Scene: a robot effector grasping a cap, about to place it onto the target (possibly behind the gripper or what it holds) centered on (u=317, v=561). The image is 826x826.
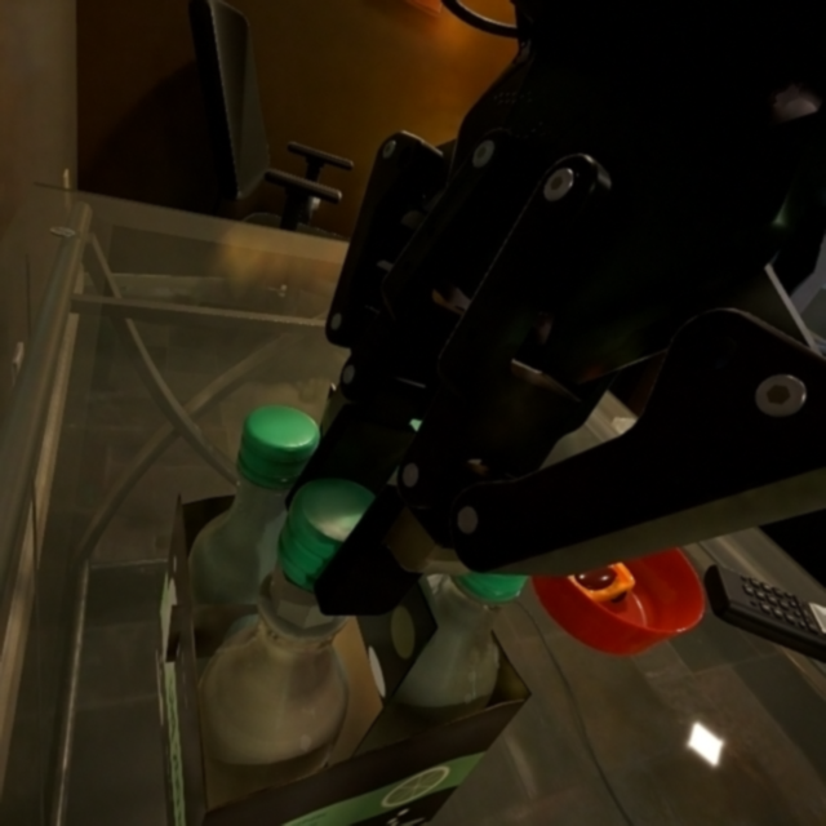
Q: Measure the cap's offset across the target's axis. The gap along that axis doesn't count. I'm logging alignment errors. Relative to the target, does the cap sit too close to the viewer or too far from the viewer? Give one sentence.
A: It sits too far from the viewer.
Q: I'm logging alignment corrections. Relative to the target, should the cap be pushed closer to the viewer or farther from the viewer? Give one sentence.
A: It should be pushed closer to the viewer.
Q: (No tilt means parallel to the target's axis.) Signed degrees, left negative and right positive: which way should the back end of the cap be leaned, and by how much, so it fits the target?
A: -3°
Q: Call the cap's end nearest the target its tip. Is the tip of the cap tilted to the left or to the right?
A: The tip is tilted to the left.
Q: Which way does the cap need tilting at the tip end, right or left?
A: Right
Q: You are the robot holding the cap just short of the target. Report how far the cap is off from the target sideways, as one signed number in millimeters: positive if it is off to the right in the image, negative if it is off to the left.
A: +1.3 mm
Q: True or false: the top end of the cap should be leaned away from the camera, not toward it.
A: False
